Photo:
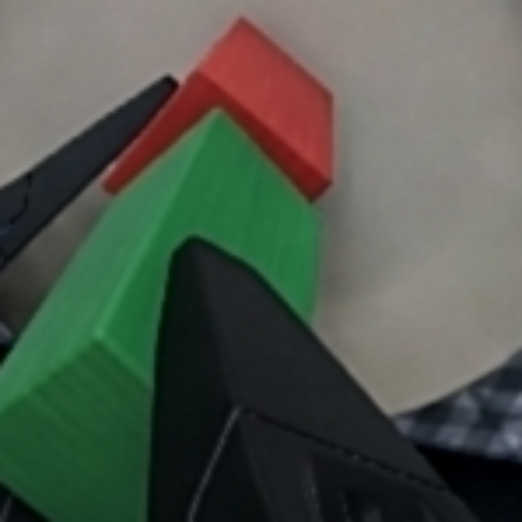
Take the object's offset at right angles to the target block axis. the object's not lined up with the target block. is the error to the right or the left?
to the right

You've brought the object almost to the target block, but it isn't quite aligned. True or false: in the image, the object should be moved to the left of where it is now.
True

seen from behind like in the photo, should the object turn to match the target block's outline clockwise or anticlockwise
anticlockwise

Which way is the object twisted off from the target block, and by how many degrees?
Clockwise, 7°

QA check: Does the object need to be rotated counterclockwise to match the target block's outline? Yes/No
Yes

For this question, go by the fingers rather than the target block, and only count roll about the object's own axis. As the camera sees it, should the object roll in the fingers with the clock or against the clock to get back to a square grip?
against the clock

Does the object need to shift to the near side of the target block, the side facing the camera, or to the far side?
near

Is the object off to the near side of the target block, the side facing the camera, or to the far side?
far
